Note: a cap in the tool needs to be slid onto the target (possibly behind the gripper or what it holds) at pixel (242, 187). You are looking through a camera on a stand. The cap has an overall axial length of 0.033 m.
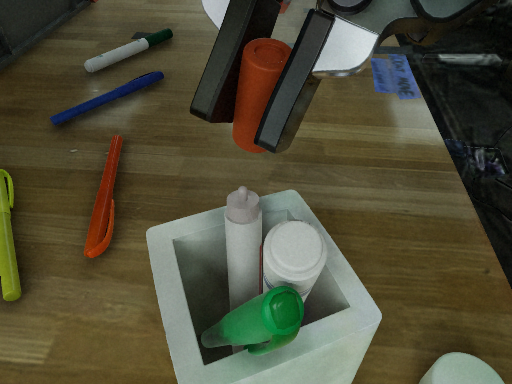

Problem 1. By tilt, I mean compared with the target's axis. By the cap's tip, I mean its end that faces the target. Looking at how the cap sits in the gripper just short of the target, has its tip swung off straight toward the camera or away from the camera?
Its tip has swung 12° away from the camera.
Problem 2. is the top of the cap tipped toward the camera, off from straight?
yes
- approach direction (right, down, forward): [0.00, 0.72, 0.69]
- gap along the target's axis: 16.8 mm
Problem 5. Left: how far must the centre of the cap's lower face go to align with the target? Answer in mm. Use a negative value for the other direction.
4.6
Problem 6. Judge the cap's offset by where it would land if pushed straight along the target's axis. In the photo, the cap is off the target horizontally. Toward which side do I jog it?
The left side
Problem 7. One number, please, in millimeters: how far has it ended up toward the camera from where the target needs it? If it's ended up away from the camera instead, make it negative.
-8.1 mm
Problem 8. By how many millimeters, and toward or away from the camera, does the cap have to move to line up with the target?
8.1 mm toward the camera.
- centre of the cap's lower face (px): [254, 135]
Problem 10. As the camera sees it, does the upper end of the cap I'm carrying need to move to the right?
No
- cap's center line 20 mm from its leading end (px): [263, 90]
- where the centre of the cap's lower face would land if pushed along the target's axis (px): [254, 172]
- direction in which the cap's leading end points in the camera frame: [-0.13, 0.56, 0.82]
